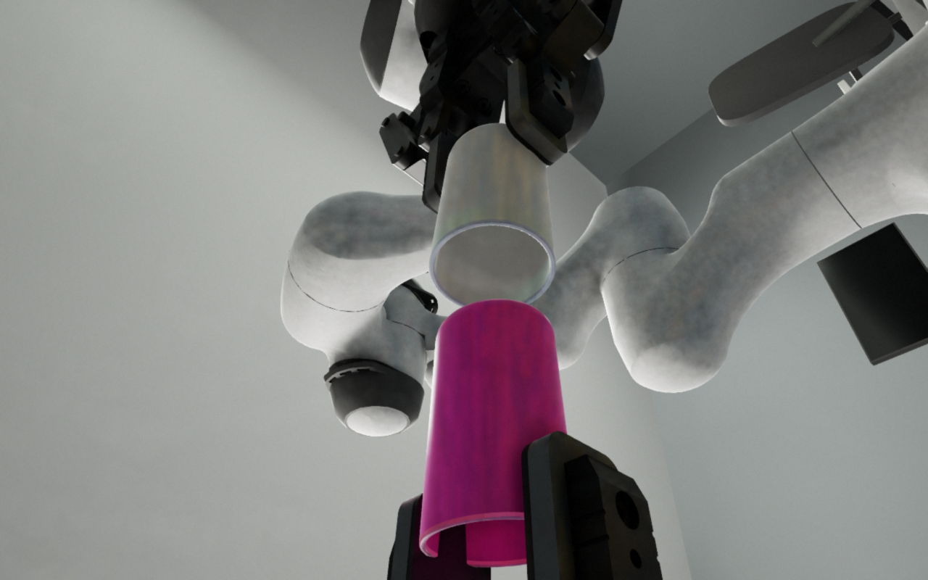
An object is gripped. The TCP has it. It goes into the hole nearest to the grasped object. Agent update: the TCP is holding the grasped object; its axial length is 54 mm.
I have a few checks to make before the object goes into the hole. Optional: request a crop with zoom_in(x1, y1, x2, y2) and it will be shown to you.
zoom_in(230, 70, 740, 580)
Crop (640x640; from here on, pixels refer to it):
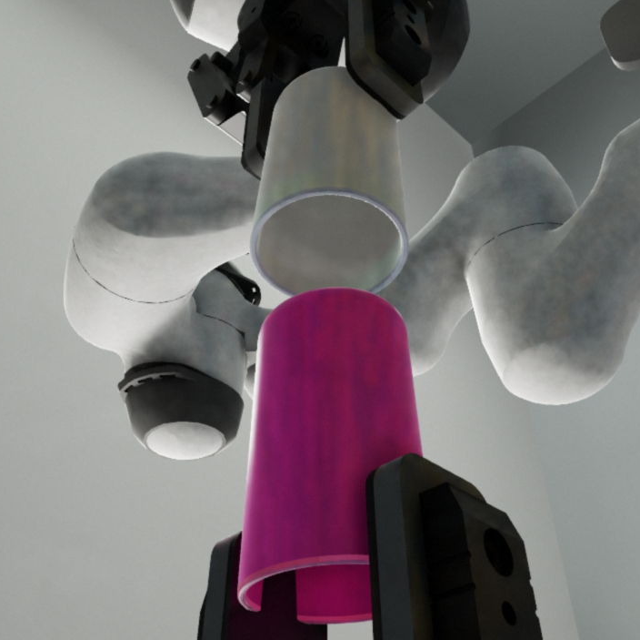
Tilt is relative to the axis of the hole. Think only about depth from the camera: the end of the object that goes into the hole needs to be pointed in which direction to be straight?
Away from the camera
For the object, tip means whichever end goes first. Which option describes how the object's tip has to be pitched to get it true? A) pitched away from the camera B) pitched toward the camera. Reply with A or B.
A
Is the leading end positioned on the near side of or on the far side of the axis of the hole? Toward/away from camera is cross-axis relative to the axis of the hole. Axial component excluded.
near side
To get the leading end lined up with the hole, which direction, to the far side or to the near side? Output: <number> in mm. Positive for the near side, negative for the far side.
-1.5
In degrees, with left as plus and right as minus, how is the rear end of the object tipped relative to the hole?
-3°
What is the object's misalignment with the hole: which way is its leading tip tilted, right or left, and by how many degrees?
Left, 3 degrees
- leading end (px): (331, 323)
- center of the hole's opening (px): (328, 251)
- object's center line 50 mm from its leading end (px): (350, 573)
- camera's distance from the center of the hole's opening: 17.2 cm
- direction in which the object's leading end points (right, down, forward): [-0.03, -0.77, 0.63]
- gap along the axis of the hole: 22.5 mm
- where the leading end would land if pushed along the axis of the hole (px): (330, 246)
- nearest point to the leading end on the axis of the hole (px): (329, 328)
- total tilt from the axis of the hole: 6°
